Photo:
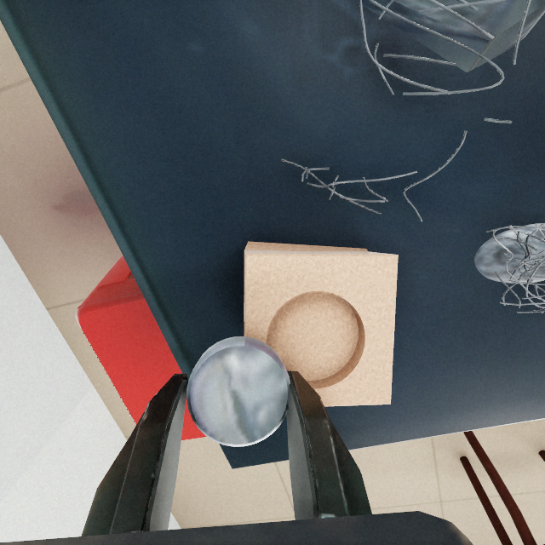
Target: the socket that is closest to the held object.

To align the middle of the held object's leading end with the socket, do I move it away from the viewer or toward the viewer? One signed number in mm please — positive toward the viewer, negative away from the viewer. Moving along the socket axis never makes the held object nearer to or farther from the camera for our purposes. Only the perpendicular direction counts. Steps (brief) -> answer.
Leading end at (239, 383), socket at (316, 340)
Gap along the axis ≈ 3.9 mm
Pushed straight in, it lands at (240, 379)
Its miss has a component of 13.4 px away from the viewer
Scale that way ≈ 2.41 px/mm
Offset = 13.4 / 2.41 = 5.6 mm
Answer: +5.6

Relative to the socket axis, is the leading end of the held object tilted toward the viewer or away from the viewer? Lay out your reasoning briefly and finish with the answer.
If it were straight, the held object would be seen about 24° from end-on
It's seen about 16° from end-on
Its back end leans 24 - 16 = 8° toward the viewer, so its leading end points away from the viewer
Answer: away

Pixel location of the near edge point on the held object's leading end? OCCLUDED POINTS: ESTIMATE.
(225, 338)

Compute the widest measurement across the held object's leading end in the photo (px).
97 px

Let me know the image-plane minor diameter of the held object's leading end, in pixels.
94 px

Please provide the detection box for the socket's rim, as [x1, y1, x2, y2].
[266, 291, 365, 388]

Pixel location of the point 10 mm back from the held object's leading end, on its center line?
(239, 391)

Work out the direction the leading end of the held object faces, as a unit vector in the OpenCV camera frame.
[-0.09, 0.04, 1.00]
